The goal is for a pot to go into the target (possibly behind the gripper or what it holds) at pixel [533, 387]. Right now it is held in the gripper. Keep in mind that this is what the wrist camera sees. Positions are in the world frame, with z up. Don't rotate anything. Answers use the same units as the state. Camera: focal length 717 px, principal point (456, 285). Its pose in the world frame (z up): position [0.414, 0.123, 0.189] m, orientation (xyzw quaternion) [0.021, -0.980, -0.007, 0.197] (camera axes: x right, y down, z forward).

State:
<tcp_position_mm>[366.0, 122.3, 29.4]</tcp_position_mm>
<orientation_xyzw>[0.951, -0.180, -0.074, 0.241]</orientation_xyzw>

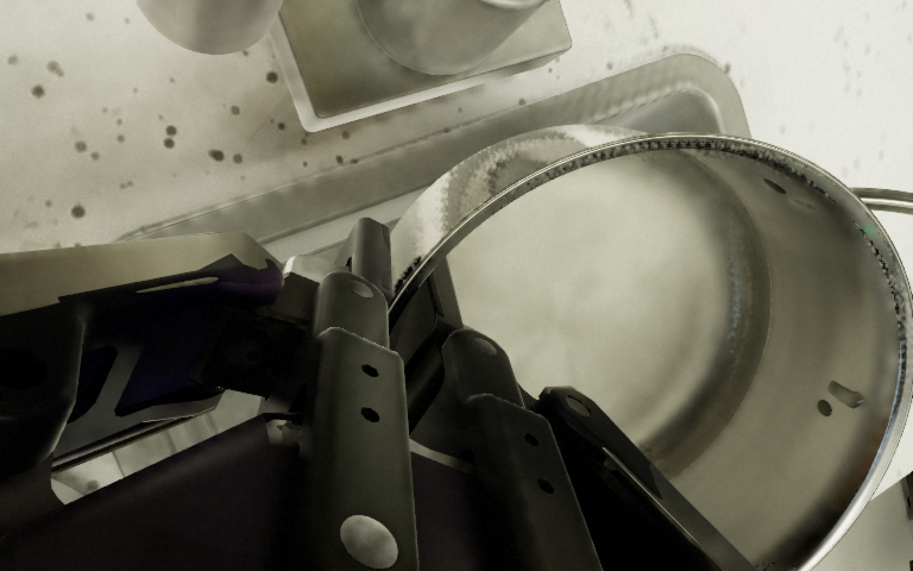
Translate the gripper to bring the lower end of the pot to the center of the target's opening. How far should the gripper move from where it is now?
[-13.9, 24.8, -36.7]

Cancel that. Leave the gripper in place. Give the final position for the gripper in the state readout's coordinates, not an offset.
[366.0, 122.3, 29.4]

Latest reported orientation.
[0.951, -0.180, -0.074, 0.241]
